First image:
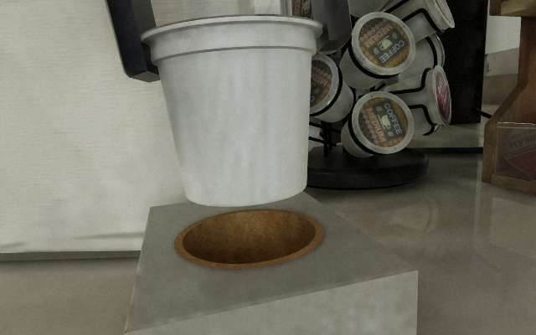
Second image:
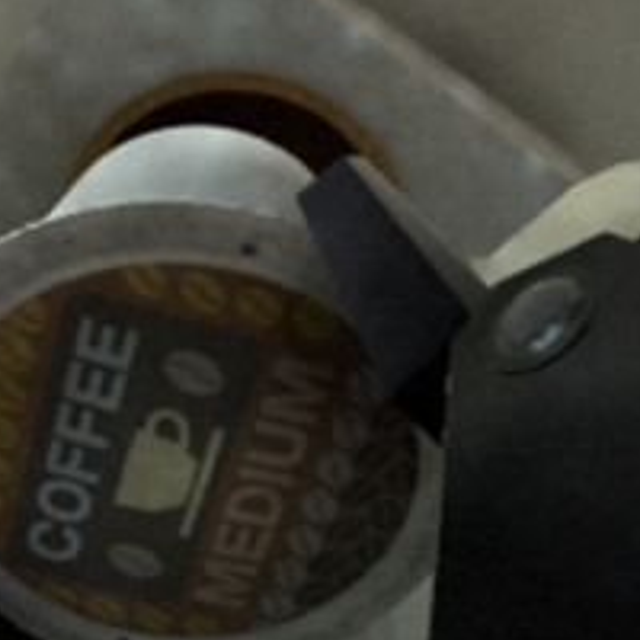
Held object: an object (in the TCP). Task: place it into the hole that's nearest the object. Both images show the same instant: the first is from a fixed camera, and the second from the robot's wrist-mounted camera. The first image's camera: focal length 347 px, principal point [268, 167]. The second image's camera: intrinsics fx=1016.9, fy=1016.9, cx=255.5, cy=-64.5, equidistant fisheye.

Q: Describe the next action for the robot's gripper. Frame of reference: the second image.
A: Move the object 3.7 mm to the right and 2.6 mm away from the viewer. Then push it straight in.
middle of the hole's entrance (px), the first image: [249, 232]
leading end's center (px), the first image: [246, 189]
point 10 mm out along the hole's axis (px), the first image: [247, 203]
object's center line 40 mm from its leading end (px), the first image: [234, 54]
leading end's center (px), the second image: [200, 264]
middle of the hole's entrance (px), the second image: [232, 239]
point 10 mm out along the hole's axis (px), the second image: [229, 268]
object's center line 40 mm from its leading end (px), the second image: [180, 445]
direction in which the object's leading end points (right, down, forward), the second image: [-0.01, -0.10, 0.99]
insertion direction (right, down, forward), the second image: [0.02, -0.09, 1.00]
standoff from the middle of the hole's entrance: 15.8 mm
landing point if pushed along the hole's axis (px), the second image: [208, 218]
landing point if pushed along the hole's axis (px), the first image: [250, 237]
